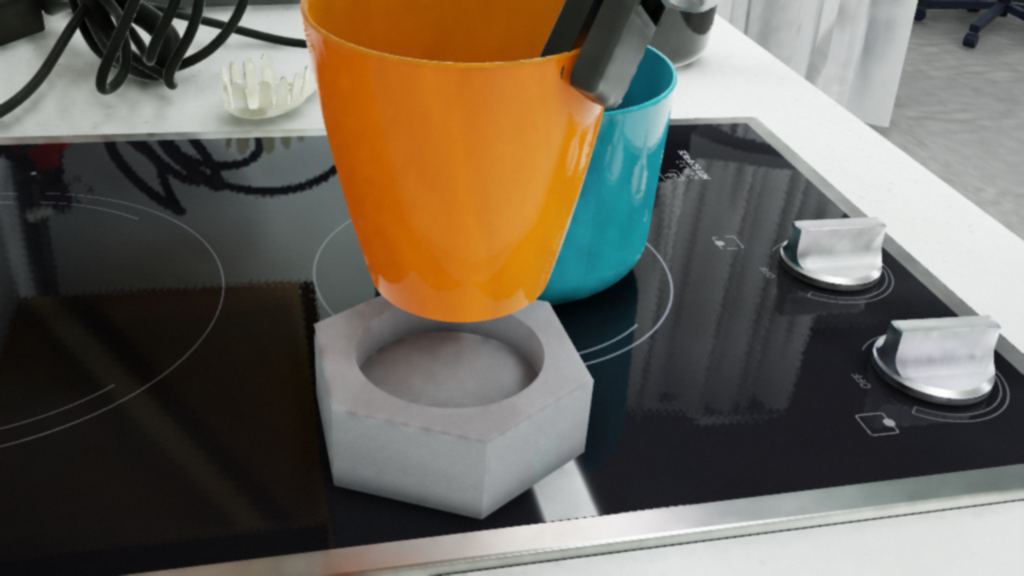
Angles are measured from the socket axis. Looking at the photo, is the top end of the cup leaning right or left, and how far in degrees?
Left, 2°
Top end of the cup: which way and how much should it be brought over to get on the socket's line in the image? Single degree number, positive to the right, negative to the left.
2°
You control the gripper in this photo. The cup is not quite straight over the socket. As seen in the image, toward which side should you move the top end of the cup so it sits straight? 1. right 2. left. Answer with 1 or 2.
1
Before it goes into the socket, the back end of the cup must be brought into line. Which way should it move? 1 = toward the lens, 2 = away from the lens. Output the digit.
2
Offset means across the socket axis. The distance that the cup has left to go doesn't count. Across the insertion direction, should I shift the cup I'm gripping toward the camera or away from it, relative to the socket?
I should shift it away from the camera.
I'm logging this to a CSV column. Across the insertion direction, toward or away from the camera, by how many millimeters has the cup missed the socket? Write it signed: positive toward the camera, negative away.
2
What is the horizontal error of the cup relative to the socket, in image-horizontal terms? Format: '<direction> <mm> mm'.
right 2 mm
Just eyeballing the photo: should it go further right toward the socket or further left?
It should go further left.
